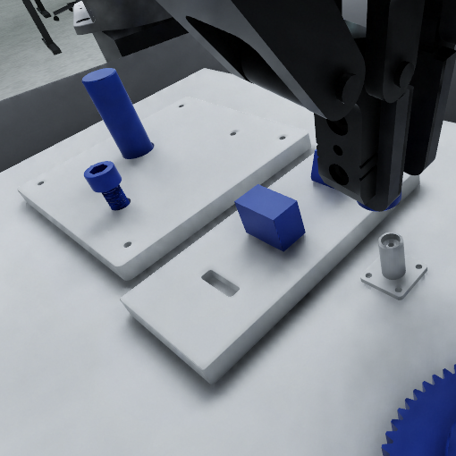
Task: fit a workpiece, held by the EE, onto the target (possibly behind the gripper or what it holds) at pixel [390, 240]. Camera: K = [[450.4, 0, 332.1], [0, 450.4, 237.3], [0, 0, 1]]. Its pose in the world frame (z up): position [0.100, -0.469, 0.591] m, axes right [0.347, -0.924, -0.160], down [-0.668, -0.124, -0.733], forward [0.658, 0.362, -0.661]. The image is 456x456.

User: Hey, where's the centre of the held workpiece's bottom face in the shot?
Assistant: (378, 196)

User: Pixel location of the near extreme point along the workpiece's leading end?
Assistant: (380, 212)

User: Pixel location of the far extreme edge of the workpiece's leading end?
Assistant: (377, 182)

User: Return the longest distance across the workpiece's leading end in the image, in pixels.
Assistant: 46 px

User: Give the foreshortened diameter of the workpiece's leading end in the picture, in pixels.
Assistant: 30 px

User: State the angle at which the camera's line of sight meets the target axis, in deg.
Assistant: 47 degrees

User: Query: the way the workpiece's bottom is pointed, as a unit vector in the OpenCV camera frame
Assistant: [0.11, 0.68, 0.72]

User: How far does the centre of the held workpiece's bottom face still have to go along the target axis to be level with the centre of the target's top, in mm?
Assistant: 13 mm

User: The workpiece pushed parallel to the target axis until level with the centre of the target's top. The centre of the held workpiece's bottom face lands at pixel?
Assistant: (382, 227)

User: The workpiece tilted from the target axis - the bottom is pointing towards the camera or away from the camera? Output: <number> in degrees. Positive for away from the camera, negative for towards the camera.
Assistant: 4

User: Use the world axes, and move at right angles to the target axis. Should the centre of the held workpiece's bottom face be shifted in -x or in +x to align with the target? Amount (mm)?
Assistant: -x, 5 mm

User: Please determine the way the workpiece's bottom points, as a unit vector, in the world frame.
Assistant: [0.06, 0.08, -1.00]

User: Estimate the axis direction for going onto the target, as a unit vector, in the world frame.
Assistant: [0.00, 0.00, -1.00]

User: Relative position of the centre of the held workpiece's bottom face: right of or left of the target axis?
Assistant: left

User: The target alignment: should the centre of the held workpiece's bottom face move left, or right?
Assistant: right

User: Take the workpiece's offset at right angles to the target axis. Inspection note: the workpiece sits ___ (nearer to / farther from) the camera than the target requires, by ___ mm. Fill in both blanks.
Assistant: Farther from, 6 mm

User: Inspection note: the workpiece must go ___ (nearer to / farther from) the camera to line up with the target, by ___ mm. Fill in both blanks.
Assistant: Nearer to, 6 mm

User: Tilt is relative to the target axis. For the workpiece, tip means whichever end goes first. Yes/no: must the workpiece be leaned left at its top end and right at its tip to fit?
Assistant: yes

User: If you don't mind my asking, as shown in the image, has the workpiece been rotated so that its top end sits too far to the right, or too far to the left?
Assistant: Its top end sits 3° too far to the right.
